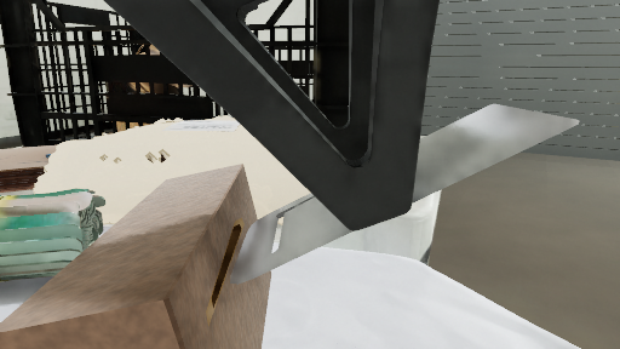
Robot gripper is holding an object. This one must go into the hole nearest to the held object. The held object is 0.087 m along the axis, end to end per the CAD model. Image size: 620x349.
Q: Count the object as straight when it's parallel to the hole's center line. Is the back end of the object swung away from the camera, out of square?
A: No

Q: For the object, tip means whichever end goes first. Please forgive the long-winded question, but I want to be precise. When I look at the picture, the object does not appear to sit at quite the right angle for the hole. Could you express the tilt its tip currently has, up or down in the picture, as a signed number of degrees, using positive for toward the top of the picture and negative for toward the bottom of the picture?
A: -14°

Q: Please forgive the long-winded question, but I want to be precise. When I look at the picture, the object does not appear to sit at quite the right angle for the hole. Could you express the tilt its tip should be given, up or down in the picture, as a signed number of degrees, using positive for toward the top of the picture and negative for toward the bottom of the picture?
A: +14°

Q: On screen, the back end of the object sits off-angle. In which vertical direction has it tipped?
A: Up
